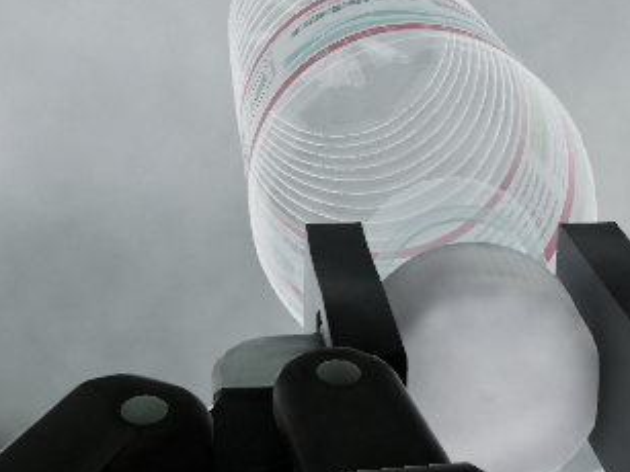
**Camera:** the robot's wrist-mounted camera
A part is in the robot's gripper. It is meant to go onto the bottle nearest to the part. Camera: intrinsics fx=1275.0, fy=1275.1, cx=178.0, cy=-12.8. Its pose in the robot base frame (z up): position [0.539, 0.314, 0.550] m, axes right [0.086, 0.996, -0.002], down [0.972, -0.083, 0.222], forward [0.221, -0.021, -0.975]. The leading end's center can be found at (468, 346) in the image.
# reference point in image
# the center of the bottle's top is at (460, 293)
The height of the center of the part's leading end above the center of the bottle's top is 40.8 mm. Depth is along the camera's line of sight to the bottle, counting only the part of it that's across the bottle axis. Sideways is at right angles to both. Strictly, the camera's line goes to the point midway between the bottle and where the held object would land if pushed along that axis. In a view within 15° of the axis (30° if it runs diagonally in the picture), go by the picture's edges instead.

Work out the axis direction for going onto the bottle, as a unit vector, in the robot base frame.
[0.00, 0.00, -1.00]

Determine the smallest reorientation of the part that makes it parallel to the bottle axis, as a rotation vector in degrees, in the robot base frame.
[-1, 1, 0]

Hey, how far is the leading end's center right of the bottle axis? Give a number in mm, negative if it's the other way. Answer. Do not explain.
-2.1

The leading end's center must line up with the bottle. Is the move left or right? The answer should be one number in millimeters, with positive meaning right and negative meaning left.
2.1

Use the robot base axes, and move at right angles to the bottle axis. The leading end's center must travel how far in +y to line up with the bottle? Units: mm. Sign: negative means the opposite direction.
7.3

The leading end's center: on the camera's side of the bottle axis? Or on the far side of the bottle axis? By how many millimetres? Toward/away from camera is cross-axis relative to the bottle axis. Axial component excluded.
camera's side, 15.5 mm

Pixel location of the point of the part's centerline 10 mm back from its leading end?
(486, 388)

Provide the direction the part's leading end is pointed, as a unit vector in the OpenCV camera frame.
[0.01, -0.21, 0.98]

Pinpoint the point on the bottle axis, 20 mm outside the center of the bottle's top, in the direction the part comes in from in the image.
(491, 358)

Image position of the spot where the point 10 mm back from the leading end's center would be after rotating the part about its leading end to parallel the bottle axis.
(487, 389)

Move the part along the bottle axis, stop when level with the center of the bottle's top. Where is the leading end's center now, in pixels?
(409, 214)

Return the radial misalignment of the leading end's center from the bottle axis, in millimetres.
15.6 mm
